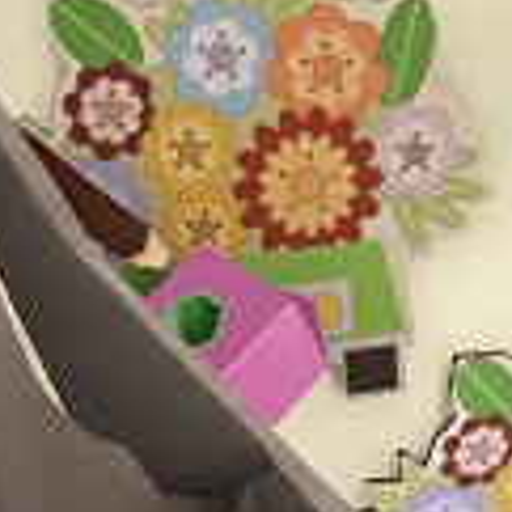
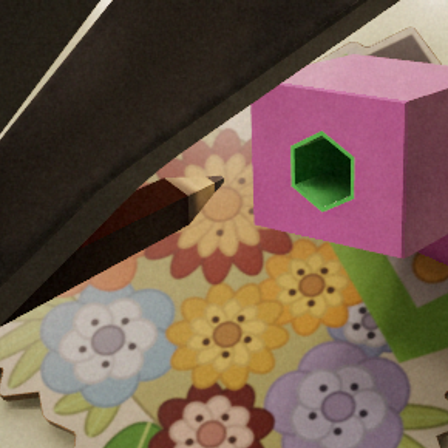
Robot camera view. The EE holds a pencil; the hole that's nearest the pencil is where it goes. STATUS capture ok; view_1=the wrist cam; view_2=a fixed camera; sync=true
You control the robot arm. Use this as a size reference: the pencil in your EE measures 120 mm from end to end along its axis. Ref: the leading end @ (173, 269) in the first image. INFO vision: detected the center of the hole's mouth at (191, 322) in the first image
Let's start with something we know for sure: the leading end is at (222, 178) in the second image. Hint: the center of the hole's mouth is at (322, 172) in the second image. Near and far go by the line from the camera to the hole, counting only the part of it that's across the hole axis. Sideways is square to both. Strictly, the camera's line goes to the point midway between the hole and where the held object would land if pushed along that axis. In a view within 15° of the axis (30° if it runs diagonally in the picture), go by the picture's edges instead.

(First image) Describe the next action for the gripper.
Swing the pencil's rear end 10° to the right and 3° further from the camera, pivoting on its leading end. Shift the pencil 0.0028 m to the left and 0.0030 m further from the camera. Then slide it straight in.
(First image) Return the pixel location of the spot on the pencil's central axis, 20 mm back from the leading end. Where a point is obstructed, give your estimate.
(110, 224)
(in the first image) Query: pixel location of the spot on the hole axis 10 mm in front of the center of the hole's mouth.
(173, 297)
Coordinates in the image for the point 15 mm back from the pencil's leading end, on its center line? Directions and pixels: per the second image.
(163, 208)
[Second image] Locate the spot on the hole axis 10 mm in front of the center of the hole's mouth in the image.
(283, 187)
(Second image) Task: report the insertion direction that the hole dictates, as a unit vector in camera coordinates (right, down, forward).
[0.51, -0.30, 0.81]
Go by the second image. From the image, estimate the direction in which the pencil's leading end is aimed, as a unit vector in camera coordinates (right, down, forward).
[0.34, -0.33, 0.88]
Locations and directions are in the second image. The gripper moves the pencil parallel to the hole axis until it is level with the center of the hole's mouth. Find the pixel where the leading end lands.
(310, 148)
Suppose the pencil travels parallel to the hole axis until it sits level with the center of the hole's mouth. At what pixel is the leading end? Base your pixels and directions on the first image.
(212, 323)
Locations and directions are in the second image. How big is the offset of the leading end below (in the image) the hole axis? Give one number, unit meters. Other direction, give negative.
-0.0040
